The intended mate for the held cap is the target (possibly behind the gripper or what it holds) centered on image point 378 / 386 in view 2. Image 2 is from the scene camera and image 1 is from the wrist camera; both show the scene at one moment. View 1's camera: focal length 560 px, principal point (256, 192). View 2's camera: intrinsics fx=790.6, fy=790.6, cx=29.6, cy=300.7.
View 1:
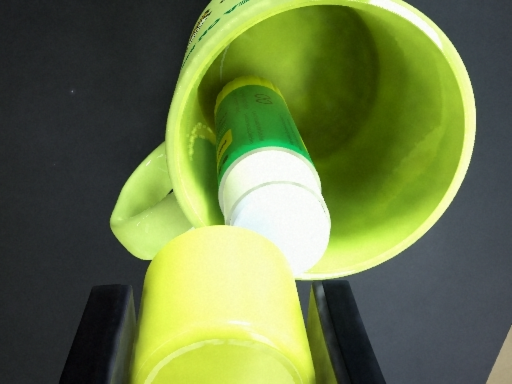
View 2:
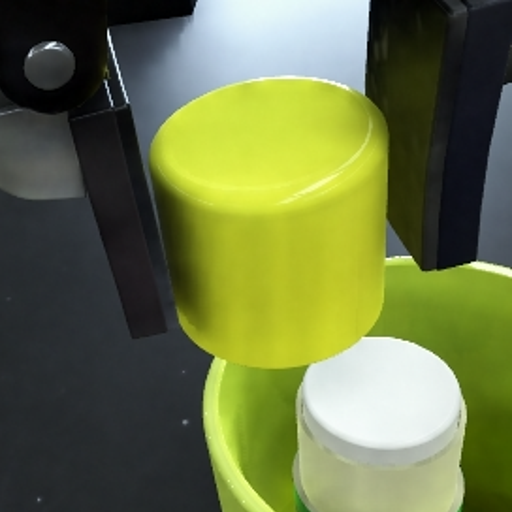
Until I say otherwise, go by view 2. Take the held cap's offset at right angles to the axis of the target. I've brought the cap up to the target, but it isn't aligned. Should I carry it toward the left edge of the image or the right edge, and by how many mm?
The right edge, 15.3 mm
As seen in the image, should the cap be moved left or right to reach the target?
Right
